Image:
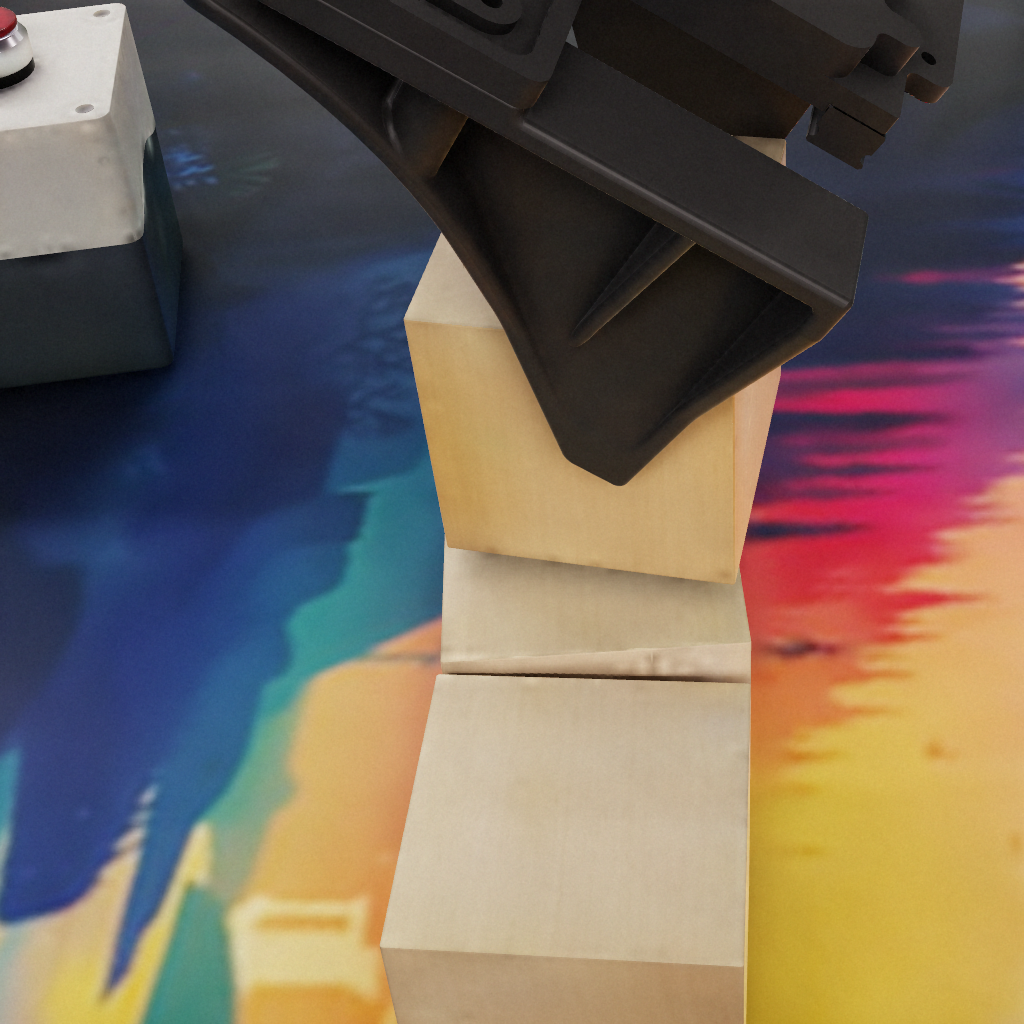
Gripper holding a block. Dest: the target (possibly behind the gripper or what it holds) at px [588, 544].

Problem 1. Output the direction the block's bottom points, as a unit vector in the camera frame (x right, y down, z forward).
[0.10, 0.67, 0.73]

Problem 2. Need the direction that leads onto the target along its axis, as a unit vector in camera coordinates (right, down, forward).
[0.09, 0.75, 0.65]

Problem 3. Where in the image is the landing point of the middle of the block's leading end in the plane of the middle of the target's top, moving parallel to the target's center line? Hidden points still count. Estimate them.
(621, 486)

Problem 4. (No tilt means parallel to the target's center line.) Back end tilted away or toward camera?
toward

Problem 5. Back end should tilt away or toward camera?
away

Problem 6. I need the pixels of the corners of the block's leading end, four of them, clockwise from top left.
(519, 348), (781, 374), (734, 586), (446, 548)

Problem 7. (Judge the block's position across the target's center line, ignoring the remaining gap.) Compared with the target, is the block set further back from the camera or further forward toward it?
Further back

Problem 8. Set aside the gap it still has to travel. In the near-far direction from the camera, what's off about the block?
It's too far from the camera.

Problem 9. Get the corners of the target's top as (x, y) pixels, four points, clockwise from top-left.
(445, 459), (720, 439), (753, 642), (438, 663)

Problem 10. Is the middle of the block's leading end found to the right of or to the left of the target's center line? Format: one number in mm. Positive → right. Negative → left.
+7.3

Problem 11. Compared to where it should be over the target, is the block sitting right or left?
right

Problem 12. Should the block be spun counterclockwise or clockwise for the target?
Counterclockwise

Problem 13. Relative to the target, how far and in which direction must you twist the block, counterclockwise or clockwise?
Twist it 16° counterclockwise.

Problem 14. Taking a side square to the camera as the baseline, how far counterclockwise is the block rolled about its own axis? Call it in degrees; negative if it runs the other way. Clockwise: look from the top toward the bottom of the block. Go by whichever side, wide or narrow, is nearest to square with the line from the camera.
-15

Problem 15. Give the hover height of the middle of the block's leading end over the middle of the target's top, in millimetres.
7.3 mm

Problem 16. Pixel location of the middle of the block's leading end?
(619, 458)
